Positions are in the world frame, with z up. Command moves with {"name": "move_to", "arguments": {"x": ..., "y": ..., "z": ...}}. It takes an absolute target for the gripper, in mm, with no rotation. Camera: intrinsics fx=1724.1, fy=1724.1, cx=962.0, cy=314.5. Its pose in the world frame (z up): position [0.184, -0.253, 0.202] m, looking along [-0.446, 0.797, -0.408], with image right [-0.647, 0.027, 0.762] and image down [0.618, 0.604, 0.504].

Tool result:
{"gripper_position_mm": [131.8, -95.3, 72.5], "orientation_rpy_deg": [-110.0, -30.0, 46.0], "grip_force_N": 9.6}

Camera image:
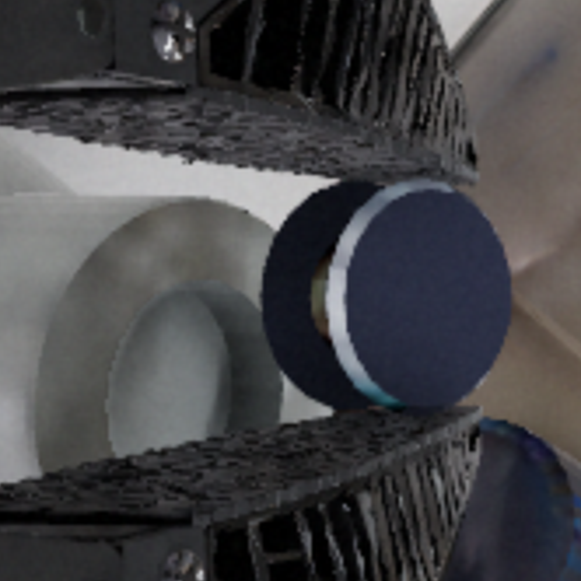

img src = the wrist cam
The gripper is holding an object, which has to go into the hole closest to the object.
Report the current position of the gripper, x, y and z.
[131.8, -95.3, 72.5]
